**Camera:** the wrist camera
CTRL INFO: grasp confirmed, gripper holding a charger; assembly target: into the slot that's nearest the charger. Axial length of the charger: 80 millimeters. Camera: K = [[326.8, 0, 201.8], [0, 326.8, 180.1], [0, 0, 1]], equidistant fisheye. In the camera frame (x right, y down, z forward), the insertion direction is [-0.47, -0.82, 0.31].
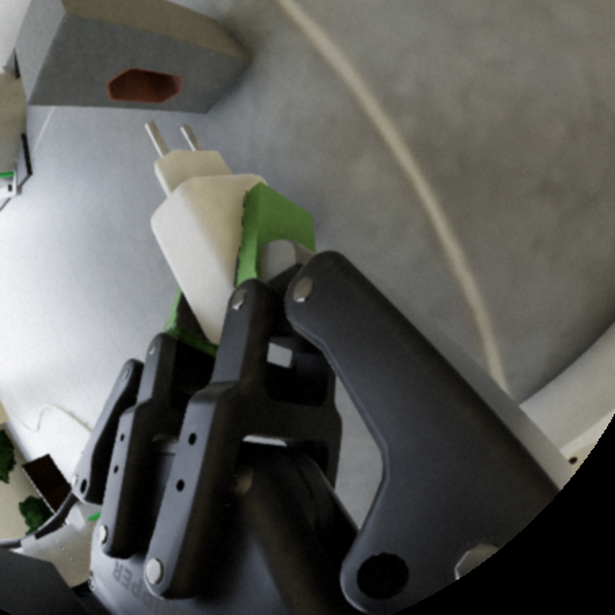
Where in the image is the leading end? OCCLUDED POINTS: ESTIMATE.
(168,126)
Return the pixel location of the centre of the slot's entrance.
(147,87)
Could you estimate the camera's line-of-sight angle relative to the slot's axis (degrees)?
53
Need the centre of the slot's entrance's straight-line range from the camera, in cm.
12.4 cm
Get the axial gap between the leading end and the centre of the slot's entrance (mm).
12
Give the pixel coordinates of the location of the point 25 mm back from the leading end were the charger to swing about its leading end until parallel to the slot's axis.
(198,178)
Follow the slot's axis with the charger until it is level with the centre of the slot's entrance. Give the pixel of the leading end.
(156,104)
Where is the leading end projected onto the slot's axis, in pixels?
(160,109)
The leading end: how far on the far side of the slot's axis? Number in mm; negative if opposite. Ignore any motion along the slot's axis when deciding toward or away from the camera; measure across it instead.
14
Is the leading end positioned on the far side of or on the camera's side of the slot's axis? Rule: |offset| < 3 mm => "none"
far side
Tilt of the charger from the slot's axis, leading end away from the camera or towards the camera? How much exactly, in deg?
4 degrees away
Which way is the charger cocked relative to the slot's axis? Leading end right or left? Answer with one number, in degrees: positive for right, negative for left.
0
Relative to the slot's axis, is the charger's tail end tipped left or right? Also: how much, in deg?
0 degrees
